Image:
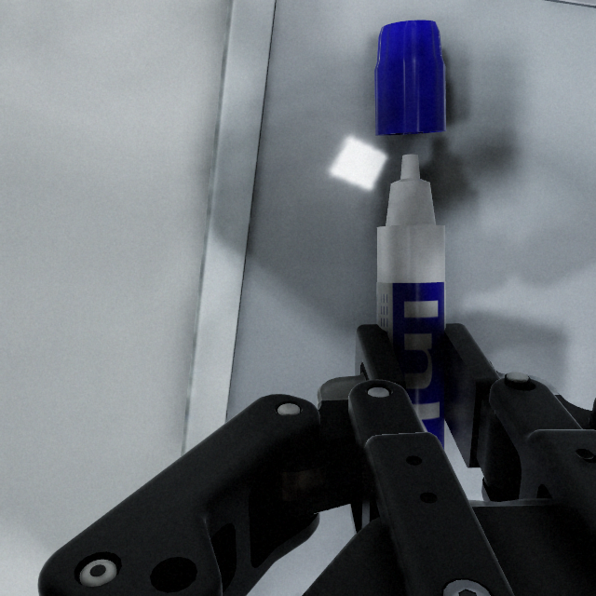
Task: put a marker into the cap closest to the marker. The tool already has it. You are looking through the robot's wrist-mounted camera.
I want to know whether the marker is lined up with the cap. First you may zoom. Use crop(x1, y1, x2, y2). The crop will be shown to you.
crop(310, 70, 530, 290)
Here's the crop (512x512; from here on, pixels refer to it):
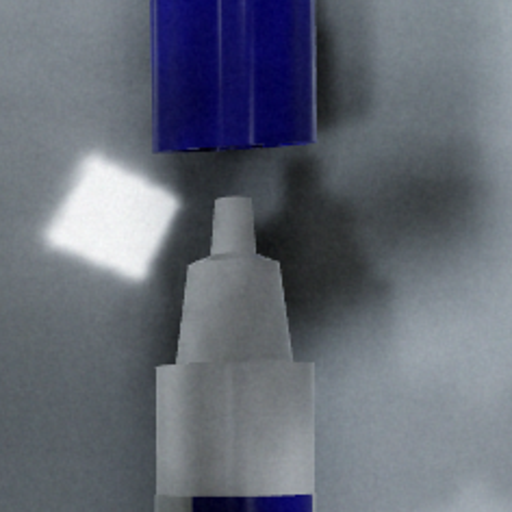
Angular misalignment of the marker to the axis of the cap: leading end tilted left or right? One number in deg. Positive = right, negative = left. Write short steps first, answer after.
Leading end at (233, 199)
30 mm back along its center line: (233, 468)
If it were straight, that would be at (237, 464)
The difference has a component of 3.3 px left
At about 8.89 px/mm, that's 3.3 / 8.89 = 0.4 mm
Its back end leans asin(0.4 / 30) = 1° that way, so its leading end points right
So: 1
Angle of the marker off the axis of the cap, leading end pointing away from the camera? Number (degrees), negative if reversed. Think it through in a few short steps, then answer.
If it were straight, the marker would be seen about 90° from end-on
It's seen about 81° from end-on
Its back end leans 90 - 81 = 9° towards the camera, so its leading end points away from the camera
So: 9
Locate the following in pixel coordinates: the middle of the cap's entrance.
(234, 147)
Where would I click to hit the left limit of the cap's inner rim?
(167, 151)
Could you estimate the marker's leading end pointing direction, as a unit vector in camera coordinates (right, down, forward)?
[-0.01, -1.00, -0.06]
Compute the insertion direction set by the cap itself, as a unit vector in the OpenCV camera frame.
[-0.05, -0.97, -0.22]
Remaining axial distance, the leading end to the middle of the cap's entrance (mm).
5.7 mm
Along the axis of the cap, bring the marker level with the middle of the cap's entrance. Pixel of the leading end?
(232, 146)
